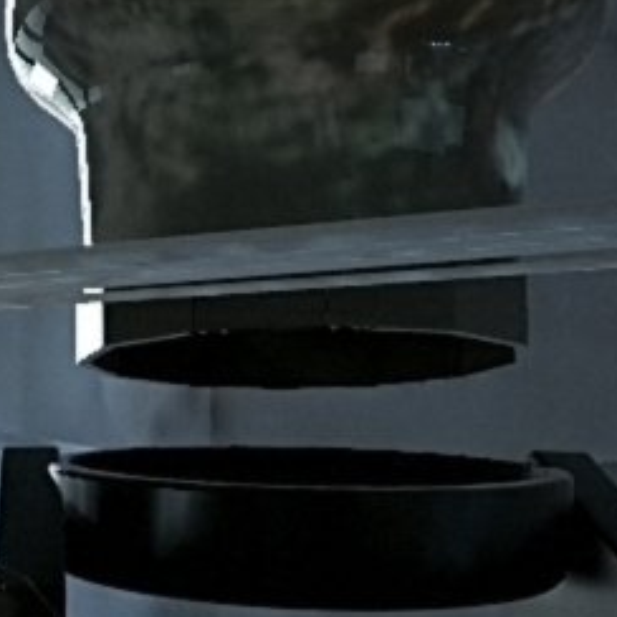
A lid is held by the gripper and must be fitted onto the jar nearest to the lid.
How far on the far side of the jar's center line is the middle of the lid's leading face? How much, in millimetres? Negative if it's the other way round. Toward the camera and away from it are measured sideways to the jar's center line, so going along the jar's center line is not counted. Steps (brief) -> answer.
Leading end at (299, 463), jar at (299, 364)
Gap along the axis ≈ 11.8 mm
Pushed straight on, it lands at (299, 361)
Its miss has a component of 2.9 px toward the camera
Scale that way ≈ 1.17 px/mm
Offset = 2.9 / 1.17 = 2.5 mm
Final answer: -2.5

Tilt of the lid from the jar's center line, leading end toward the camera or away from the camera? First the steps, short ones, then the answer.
If it were straight, the lid would be seen about 86° from end-on
It's seen about 95° from end-on
Its tail end leans 95 - 86 = 9° away from the camera, so its leading end points toward the camera
Final answer: toward

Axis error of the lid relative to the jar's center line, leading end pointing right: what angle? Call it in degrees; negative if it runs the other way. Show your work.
Leading end at (299, 463)
10 mm back along its center line: (298, 549)
If it were straight, that would be at (299, 550)
The difference has a component of 1.6 px left
At about 8.84 px/mm, that's 1.6 / 8.84 = 0.2 mm
Its tail end leans asin(0.2 / 10) = 1° that way, so its leading end points right
Final answer: 1

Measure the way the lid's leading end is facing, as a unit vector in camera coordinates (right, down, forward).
[0.01, -1.00, -0.05]

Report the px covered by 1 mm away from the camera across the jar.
1.2

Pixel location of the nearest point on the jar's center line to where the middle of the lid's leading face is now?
(298, 464)
